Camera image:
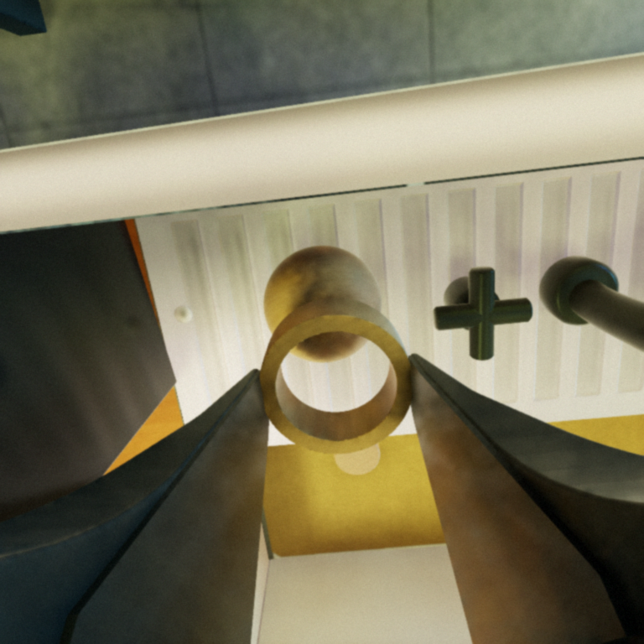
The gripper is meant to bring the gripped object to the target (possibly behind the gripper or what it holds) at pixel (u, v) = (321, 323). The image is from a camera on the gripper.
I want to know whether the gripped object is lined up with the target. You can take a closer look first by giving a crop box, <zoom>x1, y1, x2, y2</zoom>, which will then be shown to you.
<zoom>210, 260, 460, 510</zoom>
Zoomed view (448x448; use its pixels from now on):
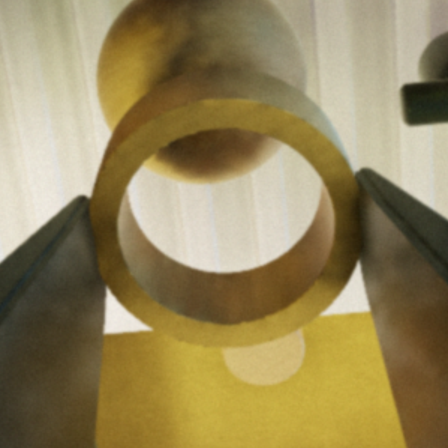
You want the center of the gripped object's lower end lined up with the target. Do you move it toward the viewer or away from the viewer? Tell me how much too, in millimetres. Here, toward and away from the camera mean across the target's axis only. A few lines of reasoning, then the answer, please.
Leading end at x=224, y=187, target at x=200, y=114
Gap along the axis ≈ 9.8 mm
Pushed straight on, it lands at x=223, y=163
Its miss has a component of 49.1 px away from the viewer
Scale that way ≈ 5.36 px/mm
Offset = 49.1 / 5.36 = 9.2 mm
Final answer: 9.2 mm toward
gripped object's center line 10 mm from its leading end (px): x=225, y=214
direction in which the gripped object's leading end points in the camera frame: [0.01, -0.33, 0.94]
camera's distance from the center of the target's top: 14.5 cm
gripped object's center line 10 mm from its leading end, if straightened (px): x=225, y=214
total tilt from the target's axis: 0 degrees
